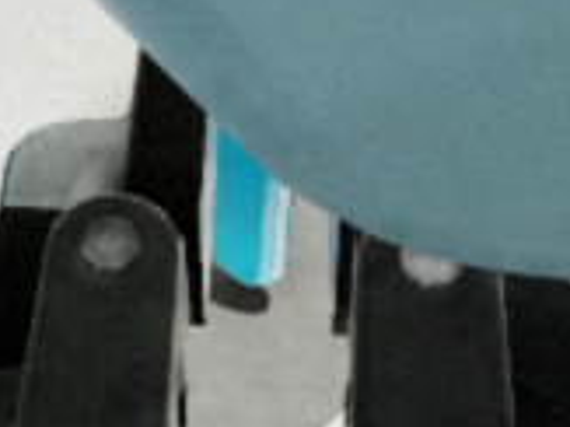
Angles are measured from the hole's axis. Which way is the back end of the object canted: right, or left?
It's canted left.

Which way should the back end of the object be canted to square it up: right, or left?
It should be canted right.

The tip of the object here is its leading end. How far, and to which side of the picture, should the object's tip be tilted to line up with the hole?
11.4° to the left

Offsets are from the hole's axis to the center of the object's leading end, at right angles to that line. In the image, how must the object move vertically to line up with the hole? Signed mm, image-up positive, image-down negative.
+3.2 mm

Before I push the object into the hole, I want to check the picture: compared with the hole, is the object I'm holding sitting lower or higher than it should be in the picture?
lower
